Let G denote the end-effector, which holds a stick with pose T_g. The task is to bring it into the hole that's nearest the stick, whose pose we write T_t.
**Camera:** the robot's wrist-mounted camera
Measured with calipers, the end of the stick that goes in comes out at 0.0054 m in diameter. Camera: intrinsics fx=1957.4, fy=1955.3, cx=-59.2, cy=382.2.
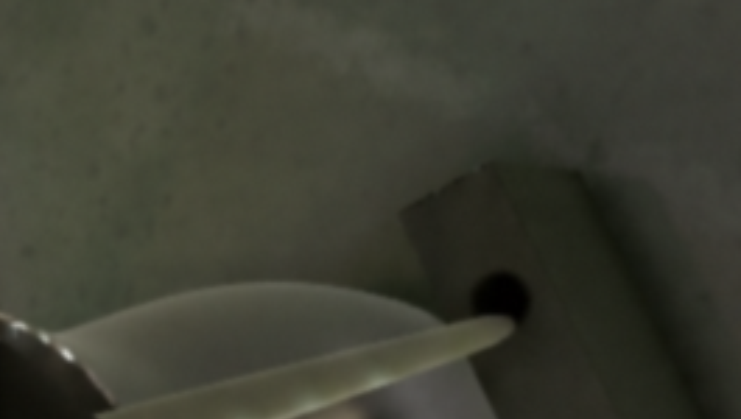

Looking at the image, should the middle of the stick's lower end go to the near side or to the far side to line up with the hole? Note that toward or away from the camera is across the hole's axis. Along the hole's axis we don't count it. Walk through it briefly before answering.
Leading end at [508, 324], hole at [500, 301]
Gap along the axis ≈ 2.3 mm
Pushed straight in, it lands at [512, 324]
Its miss has a component of 10.6 px to the near side
Scale that way ≈ 5.43 px/mm
Offset = 10.6 / 5.43 = 2.0 mm
So: far side
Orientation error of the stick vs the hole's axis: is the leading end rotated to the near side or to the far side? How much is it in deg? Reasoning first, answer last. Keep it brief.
Leading end at [508, 324]
50 mm back along its center line: [440, 345]
If it were straight, that would be at [403, 333]
The difference has a component of 35.6 px to the near side
At about 6.06 px/mm, that's 35.6 / 6.06 = 5.9 mm
Its back end leans asin(5.9 / 50) = 7° that way, so its leading end points to the far side
So: 7 degrees to the far side
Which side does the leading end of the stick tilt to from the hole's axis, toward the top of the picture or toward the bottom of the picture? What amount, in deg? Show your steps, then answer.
Leading end at [508, 324]
50 mm back along its center line: [440, 345]
If it were straight, that would be at [403, 333]
The difference has a component of 14.3 px toward the bottom of the picture
At about 6.3 px/mm, that's 14.3 / 6.3 = 2.3 mm
Its back end leans asin(2.3 / 50) = 3° that way, so its leading end points toward the top of the picture
So: 3 degrees up
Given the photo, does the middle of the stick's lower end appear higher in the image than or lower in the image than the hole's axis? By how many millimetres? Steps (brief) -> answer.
Leading end at [508, 324], hole at [500, 301]
Gap along the axis ≈ 2.3 mm
Pushed straight in, it lands at [512, 324]
Its miss has a component of 24.1 px toward the bottom of the picture
Scale that way ≈ 5.51 px/mm
Offset = 24.1 / 5.51 = 4.4 mm
So: 4.4 mm lower
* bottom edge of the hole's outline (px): [502, 327]
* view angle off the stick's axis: 12 degrees
